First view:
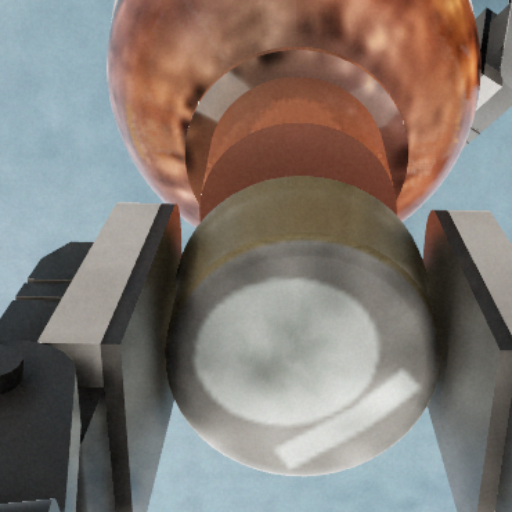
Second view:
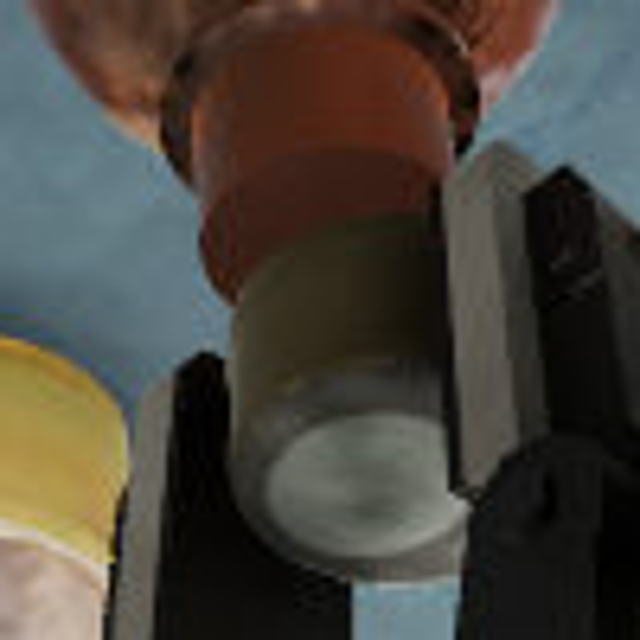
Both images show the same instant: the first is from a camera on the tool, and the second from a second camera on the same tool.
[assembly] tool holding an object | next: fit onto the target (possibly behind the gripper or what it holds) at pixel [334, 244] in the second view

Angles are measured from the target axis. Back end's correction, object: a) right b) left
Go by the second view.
a
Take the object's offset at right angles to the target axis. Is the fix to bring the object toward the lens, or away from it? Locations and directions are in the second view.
Toward the lens, 5.0 mm.
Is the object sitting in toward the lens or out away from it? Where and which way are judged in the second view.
out
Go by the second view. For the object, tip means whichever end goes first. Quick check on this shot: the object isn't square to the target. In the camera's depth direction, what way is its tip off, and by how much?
Away from the camera, 6°
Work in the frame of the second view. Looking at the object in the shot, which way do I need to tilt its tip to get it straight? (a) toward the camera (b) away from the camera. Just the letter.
a
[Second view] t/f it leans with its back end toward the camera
true
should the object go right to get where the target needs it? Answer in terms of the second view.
no
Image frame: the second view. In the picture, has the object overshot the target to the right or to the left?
It has overshot to the right.
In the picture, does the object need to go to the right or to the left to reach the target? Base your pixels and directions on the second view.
It needs to go to the left.
